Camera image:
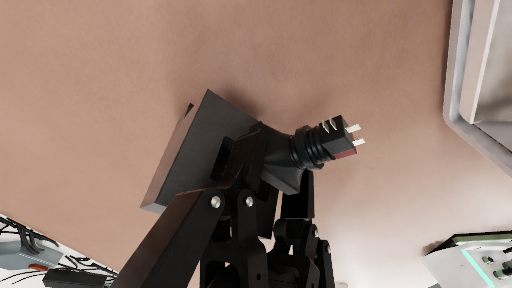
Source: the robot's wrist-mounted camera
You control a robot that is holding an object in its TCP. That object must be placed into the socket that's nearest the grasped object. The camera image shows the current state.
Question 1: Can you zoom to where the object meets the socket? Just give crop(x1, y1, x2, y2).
crop(170, 0, 410, 240)
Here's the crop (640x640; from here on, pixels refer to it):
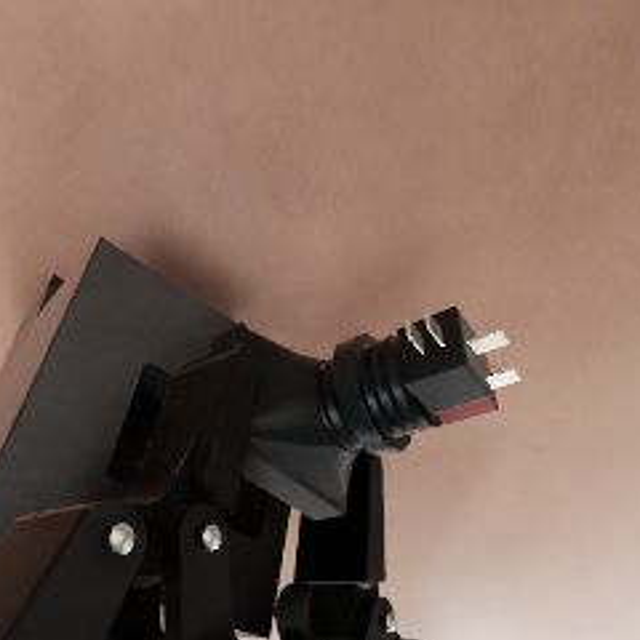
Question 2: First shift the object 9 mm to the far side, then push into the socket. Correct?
Not yet. That move goes the wrong way. Swing the object's tail end 14° to the near side, pivoting on its leading end. Shift the object 9 mm to the near side. Then push it straight in.
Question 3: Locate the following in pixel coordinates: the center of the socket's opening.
[203, 452]
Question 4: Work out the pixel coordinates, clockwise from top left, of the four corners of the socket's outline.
[145, 360], [279, 433], [260, 541], [104, 476]
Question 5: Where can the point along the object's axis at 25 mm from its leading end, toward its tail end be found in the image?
[342, 404]
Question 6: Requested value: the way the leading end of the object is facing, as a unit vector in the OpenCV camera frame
[-0.75, 0.32, 0.58]
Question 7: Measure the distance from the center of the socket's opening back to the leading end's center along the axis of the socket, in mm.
18
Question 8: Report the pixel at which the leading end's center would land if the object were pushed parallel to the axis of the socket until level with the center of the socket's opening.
[226, 444]
